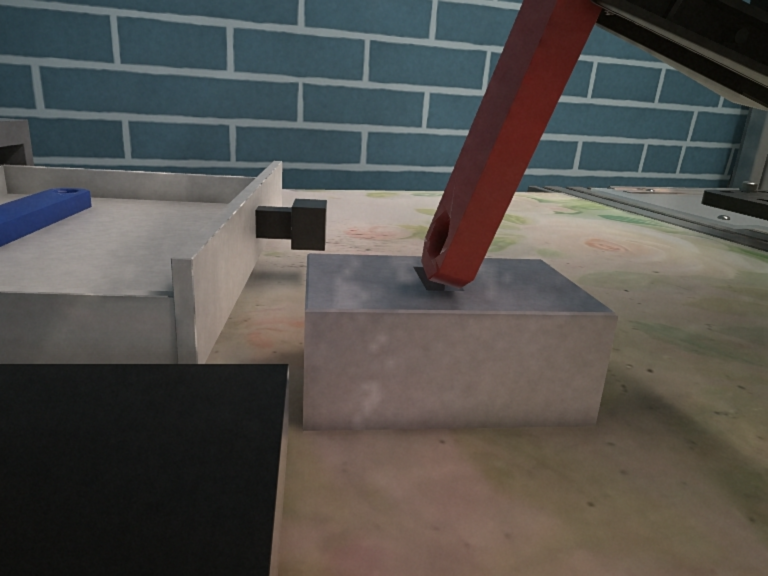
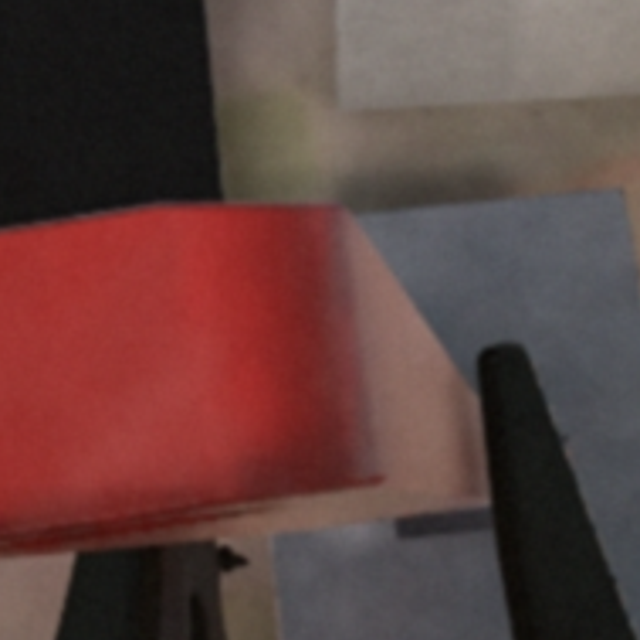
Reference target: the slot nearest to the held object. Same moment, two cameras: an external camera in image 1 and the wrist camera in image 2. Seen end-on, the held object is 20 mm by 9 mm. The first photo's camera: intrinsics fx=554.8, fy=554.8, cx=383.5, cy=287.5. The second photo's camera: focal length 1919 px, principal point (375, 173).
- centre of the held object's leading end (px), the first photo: (440, 275)
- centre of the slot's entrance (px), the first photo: (437, 278)
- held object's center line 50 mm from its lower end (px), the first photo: (528, 76)
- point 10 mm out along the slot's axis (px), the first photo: (440, 241)
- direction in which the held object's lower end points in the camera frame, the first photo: [-0.34, 0.85, 0.41]
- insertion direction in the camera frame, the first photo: [-0.06, 0.95, 0.32]
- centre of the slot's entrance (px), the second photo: (484, 486)
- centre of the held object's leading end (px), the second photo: (408, 473)
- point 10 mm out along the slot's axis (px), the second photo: (491, 458)
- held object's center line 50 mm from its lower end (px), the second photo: (365, 463)
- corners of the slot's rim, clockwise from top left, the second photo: (385, 453), (569, 433), (583, 518), (396, 540)
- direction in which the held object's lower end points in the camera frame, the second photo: [0.09, 0.17, 0.98]
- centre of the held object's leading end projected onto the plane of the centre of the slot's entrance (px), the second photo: (407, 482)
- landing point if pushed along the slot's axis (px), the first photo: (439, 288)

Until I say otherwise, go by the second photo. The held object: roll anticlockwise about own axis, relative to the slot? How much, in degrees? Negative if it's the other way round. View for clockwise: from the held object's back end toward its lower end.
1

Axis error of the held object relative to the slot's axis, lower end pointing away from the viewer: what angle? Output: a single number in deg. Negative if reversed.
17

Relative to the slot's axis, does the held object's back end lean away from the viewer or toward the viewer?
toward

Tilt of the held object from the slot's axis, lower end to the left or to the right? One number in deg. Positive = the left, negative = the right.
-3

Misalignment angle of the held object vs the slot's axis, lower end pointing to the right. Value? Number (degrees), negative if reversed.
3

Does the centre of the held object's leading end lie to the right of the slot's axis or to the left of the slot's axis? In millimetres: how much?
left, 8.4 mm

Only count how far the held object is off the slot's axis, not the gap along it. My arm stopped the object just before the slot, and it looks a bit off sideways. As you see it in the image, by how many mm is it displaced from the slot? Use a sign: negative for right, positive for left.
+8.4 mm

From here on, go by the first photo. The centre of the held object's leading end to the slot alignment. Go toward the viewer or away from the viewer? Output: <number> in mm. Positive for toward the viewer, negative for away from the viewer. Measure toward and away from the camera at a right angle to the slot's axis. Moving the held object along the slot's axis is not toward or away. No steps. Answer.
-8.5
